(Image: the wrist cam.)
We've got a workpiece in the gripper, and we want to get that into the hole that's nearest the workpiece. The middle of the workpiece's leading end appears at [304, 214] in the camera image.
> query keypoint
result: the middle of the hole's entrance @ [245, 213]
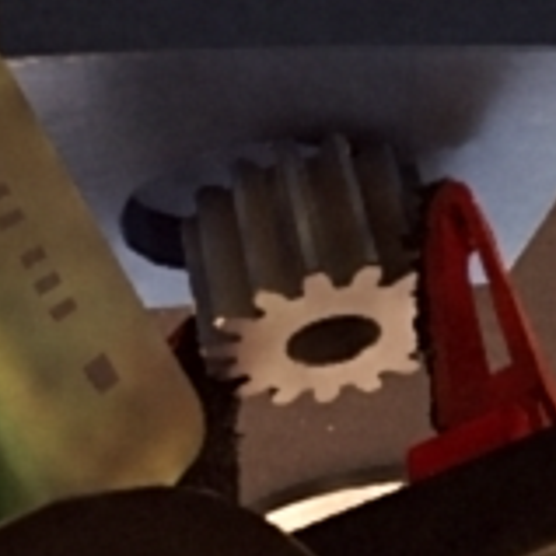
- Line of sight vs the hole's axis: 60°
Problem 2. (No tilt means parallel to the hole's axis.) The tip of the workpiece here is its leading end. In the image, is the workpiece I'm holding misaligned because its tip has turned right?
No
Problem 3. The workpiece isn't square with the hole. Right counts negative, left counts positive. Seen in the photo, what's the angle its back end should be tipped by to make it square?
2°
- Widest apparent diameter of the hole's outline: 253 px
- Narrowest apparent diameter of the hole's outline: 126 px
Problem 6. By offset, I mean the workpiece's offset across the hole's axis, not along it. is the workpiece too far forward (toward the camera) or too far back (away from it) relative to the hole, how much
too far forward, 3 mm
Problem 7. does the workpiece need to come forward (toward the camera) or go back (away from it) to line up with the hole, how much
back, 3 mm
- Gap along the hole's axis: 4 mm
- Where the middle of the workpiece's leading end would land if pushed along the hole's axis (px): [300, 195]
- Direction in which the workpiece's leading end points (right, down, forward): [-0.20, -0.84, 0.51]
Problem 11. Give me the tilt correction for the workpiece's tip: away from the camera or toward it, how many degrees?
Toward the camera, 6°
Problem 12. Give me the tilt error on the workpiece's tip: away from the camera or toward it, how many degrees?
Away from the camera, 6°
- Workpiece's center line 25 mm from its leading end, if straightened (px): [329, 348]
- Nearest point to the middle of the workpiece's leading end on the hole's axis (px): [248, 233]
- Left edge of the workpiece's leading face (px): [182, 239]
